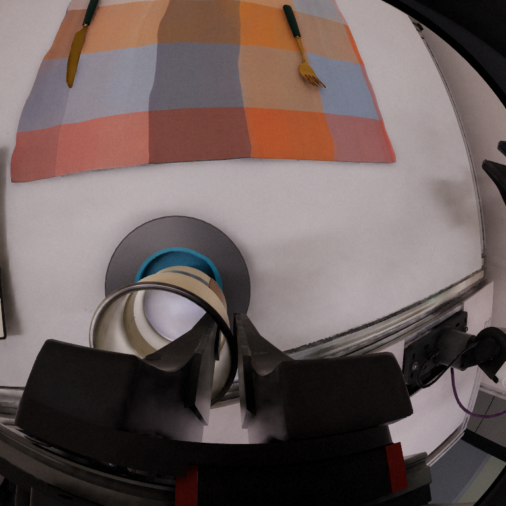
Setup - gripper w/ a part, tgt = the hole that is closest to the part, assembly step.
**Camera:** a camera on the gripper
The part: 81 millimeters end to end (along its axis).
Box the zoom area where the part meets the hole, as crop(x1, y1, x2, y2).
crop(100, 200, 270, 370)
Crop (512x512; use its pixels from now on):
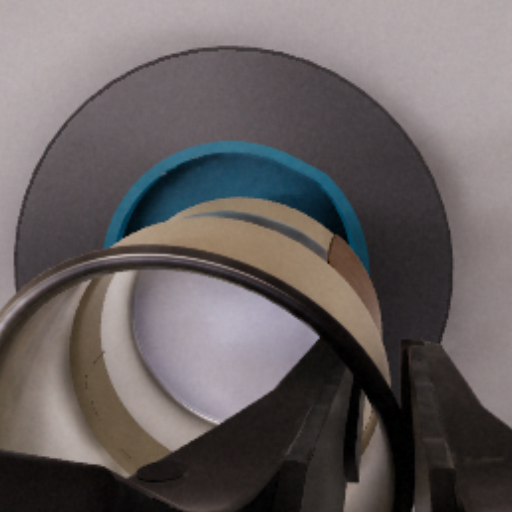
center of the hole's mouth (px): (232, 276)
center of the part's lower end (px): (248, 321)
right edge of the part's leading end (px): (371, 323)
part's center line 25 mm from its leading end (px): (232, 356)
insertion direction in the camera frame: [-0.28, -0.01, 0.96]
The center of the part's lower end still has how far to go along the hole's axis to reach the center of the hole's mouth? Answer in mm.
Hard to tell when looking along the axis: roughly 0 to 20 mm. A side view would help.
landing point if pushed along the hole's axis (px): (248, 310)
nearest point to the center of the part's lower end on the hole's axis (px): (232, 284)
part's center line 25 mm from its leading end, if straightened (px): (250, 344)
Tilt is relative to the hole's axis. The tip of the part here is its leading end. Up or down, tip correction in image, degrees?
Down 7°
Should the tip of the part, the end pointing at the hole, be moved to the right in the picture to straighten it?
No
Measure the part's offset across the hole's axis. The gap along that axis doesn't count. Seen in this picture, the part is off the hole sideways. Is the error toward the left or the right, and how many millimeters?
Toward the right, 4.1 mm
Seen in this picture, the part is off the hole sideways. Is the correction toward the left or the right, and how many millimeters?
Toward the left, 4.1 mm
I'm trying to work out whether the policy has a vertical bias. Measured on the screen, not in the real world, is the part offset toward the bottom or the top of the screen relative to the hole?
Bottom
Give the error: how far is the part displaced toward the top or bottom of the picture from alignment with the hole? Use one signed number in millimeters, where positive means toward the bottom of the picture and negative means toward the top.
+9.8 mm
